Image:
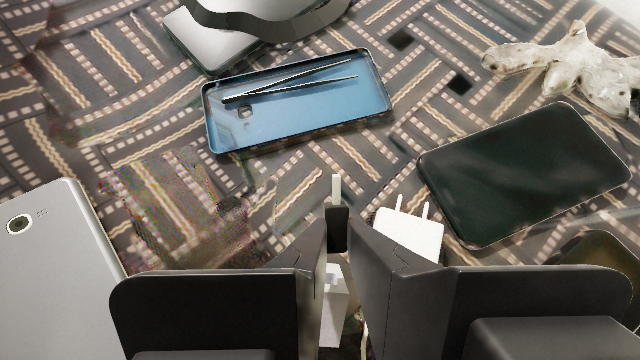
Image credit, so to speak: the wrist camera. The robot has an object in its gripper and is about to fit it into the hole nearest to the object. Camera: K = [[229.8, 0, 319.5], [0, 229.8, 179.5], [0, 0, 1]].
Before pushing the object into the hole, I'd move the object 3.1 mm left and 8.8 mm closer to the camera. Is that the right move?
Not yet. That move goes the wrong way. Tilt the object's rear end 9° right and 9° farther from the camera, pivoting on its leading end. Move the object 3.1 mm left and 8.8 mm farther from the camera. Then guide it straight in.
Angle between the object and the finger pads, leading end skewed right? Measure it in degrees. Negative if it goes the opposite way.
0
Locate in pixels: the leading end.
x=335, y=249
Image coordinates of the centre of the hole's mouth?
x=323, y=277
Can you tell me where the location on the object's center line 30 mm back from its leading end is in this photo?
x=336, y=190
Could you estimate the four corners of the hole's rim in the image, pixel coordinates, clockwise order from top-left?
x=310, y=271, x=335, y=273, x=338, y=284, x=311, y=282
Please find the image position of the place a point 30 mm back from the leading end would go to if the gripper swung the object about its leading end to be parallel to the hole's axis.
x=346, y=189
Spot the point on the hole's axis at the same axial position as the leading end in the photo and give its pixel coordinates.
x=330, y=241
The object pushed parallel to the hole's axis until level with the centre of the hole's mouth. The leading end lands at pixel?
x=327, y=288
